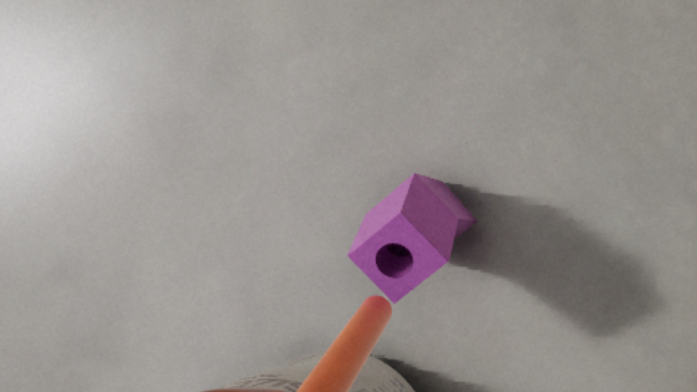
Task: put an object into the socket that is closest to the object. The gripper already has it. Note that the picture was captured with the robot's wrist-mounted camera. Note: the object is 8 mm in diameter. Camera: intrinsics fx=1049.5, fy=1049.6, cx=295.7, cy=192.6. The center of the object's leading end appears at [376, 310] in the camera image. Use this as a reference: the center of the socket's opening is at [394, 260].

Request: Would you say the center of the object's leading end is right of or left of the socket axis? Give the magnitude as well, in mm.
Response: 0.2 mm left
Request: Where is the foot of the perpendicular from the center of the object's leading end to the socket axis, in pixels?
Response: [377, 311]
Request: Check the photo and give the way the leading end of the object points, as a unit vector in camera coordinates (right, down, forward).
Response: [0.22, -0.11, 0.97]
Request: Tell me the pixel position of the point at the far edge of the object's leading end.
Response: [371, 325]
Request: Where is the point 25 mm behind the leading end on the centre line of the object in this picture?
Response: [361, 334]
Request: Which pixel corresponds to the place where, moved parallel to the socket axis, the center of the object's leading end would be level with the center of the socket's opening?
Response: [393, 259]
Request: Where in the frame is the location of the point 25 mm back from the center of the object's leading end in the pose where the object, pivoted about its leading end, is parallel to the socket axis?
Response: [359, 359]
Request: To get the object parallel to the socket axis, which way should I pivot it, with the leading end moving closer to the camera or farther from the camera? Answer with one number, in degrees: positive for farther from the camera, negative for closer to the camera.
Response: -14
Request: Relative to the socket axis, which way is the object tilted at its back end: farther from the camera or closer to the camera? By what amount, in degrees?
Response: 14 degrees closer
